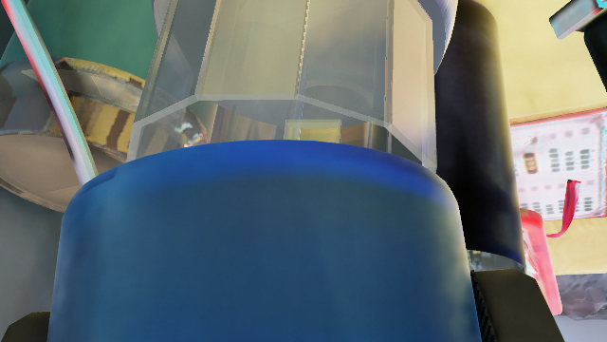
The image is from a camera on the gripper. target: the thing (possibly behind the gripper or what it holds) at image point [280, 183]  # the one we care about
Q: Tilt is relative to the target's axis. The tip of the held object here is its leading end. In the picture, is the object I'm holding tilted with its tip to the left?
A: Yes
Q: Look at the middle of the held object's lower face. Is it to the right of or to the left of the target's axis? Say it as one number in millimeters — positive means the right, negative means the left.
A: -1.4
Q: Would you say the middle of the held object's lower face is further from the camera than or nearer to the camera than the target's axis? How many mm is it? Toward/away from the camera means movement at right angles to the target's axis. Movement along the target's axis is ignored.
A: nearer, 3.1 mm
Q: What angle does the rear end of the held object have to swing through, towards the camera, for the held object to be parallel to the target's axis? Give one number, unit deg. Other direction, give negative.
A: 1
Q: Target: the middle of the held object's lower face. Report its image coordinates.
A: [266, 228]
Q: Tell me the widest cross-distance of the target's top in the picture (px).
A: 311 px
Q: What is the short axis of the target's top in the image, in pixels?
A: 142 px
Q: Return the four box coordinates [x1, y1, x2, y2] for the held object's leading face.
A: [64, 137, 454, 274]
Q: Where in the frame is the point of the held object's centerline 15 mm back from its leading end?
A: [269, 319]
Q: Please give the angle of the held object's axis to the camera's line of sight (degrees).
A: 71°
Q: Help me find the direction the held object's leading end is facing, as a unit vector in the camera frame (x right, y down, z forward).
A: [-0.06, -0.90, 0.43]
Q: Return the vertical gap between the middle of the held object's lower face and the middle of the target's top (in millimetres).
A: 10.3 mm
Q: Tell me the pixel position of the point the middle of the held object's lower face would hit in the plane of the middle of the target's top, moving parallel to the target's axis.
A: [274, 175]
